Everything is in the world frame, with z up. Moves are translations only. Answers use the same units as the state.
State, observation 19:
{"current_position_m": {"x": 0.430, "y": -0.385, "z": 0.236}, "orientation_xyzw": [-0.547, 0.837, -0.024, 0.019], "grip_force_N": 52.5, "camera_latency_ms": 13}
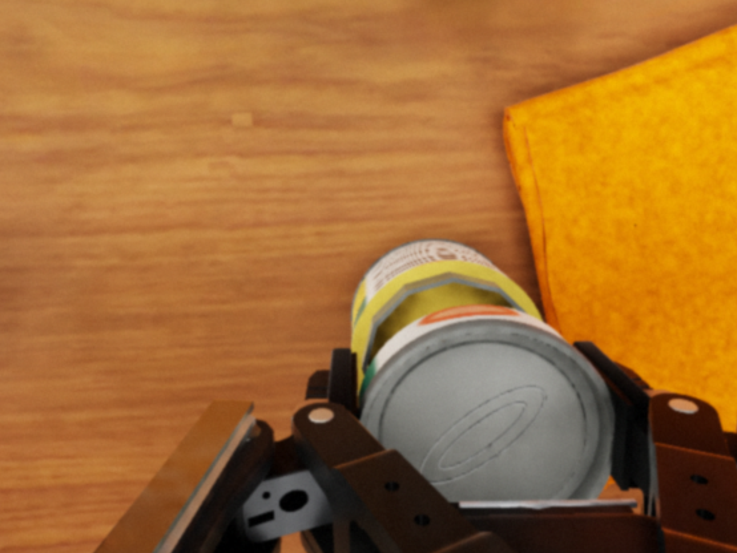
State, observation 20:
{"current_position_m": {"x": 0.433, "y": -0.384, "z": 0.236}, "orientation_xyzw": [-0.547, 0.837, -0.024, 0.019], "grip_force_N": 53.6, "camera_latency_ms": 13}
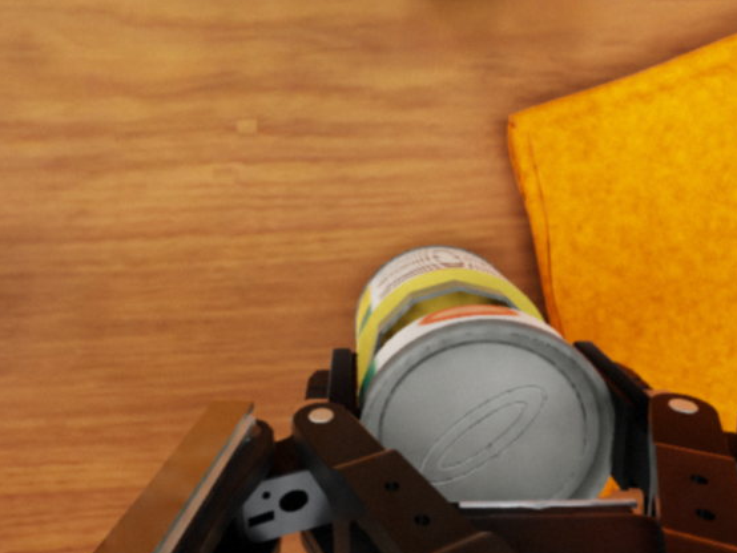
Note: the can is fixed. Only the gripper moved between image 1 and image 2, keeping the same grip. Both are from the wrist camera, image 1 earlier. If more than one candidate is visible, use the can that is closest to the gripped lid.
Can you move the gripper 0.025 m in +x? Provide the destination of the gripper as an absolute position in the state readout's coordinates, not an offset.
{"x": 0.458, "y": -0.384, "z": 0.236}
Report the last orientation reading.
[-0.547, 0.837, -0.024, 0.019]
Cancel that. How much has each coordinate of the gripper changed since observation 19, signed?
{"x": 0.003, "y": 0.001, "z": 0.000}
